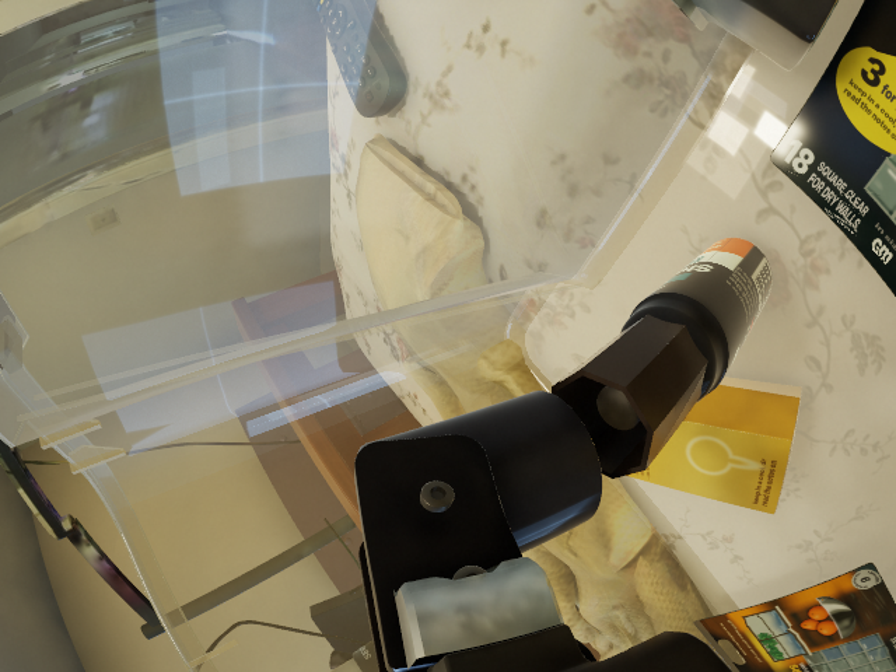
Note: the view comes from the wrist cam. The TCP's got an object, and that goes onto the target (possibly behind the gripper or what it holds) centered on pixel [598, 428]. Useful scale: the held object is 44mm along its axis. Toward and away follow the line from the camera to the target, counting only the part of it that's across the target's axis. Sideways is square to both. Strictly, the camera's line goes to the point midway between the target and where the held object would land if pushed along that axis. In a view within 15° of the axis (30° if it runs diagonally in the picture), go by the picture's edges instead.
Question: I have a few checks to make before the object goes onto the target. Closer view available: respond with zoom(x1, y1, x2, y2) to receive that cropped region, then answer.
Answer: zoom(430, 310, 710, 590)
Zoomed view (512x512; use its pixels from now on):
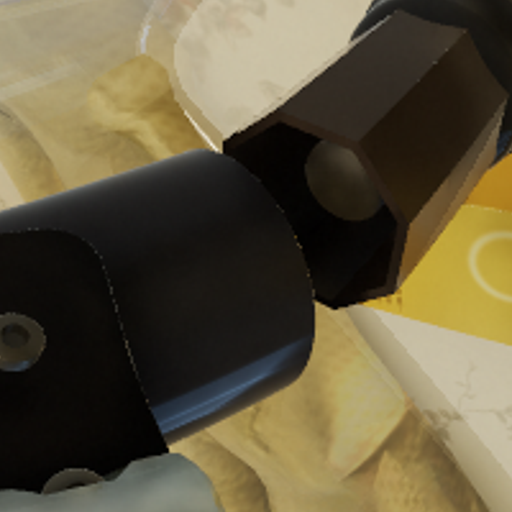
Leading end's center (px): (228, 272)
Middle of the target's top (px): (308, 217)
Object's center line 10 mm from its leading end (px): (165, 299)
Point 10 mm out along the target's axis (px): (260, 262)
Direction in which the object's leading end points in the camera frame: [0.91, -0.21, 0.37]
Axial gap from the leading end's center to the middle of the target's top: 5.1 mm
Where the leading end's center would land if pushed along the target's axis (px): (251, 252)
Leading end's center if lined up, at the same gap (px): (284, 239)
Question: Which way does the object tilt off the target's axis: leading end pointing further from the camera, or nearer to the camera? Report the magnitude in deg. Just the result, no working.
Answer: 2° nearer
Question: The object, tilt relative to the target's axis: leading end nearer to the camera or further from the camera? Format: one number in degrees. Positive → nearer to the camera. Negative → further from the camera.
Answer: 2
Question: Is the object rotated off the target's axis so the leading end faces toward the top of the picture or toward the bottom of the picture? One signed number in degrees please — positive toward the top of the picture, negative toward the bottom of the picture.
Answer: -16
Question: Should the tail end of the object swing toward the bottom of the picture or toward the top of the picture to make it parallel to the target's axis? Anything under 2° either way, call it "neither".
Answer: Down
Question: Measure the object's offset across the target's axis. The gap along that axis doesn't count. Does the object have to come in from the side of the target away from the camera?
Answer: Yes
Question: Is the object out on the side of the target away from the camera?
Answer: Yes
